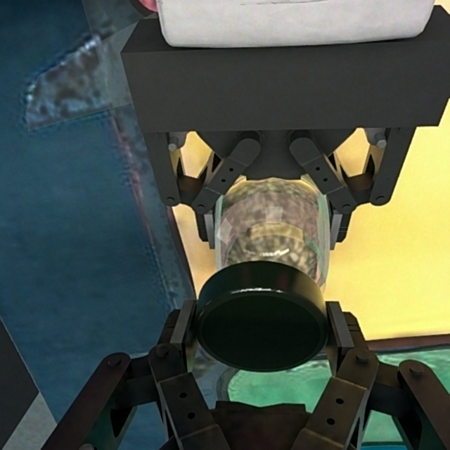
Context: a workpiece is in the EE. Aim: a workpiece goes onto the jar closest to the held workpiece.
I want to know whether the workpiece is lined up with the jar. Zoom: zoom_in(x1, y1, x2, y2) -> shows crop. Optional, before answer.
zoom_in(200, 170, 410, 380)
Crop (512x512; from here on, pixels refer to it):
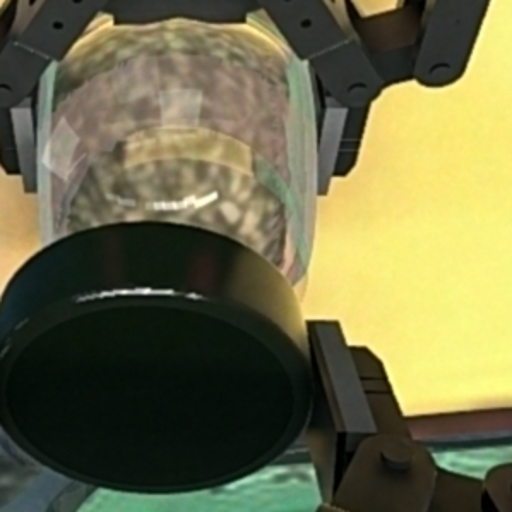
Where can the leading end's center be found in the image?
(148, 332)
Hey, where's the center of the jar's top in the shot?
(176, 248)
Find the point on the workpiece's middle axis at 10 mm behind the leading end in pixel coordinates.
(147, 370)
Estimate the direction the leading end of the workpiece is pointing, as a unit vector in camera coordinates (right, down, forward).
[0.08, -0.60, 0.80]
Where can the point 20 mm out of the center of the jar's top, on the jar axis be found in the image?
(179, 295)
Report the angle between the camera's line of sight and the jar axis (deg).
31
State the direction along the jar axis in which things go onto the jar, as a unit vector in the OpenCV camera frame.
[0.09, -0.41, 0.91]
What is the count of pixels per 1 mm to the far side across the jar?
3.6
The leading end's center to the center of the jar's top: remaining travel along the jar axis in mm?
33.6 mm
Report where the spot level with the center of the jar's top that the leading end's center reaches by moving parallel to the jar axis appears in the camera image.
(148, 250)
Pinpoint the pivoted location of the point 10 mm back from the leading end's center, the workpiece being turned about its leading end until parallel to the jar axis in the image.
(147, 362)
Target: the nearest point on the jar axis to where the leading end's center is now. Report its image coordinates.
(180, 331)
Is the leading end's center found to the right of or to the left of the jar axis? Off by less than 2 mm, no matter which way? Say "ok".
Left
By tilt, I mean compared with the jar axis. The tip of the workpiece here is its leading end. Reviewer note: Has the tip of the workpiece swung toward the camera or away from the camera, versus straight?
The tip has swung 13° toward the camera.
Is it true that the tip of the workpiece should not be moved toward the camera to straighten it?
Yes
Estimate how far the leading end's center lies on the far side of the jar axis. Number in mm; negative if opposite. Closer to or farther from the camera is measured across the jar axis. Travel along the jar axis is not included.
0.3
